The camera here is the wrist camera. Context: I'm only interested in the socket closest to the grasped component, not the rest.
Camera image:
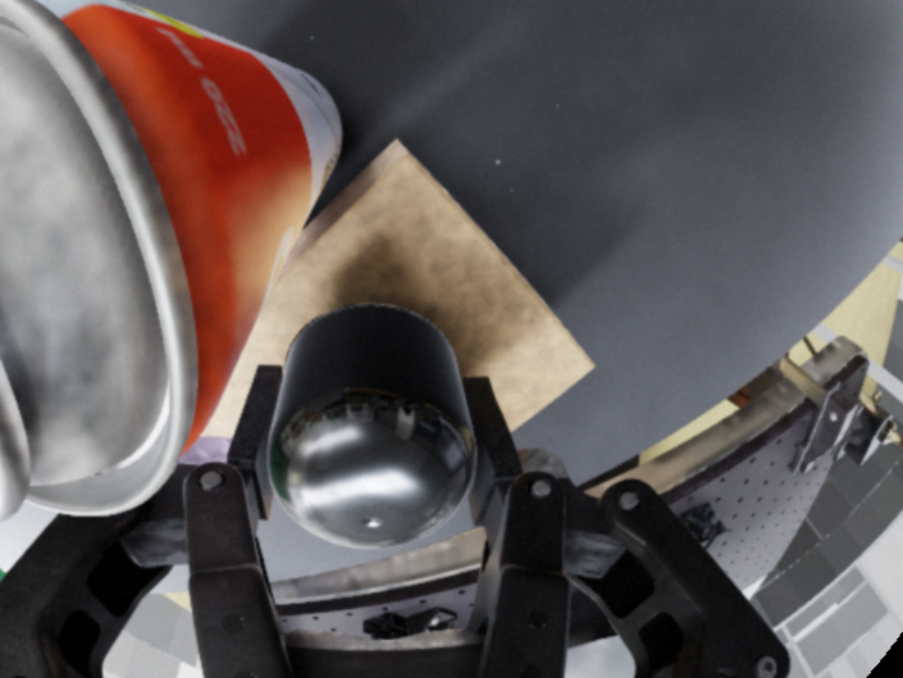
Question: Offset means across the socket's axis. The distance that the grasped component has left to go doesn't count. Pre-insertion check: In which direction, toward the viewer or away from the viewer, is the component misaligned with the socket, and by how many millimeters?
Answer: Toward the viewer, 3.9 mm
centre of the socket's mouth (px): (368, 379)
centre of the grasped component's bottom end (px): (371, 379)
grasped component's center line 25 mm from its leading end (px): (371, 436)
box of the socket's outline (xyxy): [284, 302, 453, 439]
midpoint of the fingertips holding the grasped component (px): (372, 393)
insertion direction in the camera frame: [-0.05, -0.36, 0.93]
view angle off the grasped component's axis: 37.8°
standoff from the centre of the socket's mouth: 5.3 mm
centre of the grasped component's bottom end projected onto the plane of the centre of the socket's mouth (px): (371, 369)
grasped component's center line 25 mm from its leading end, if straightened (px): (372, 434)
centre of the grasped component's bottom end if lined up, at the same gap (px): (369, 389)
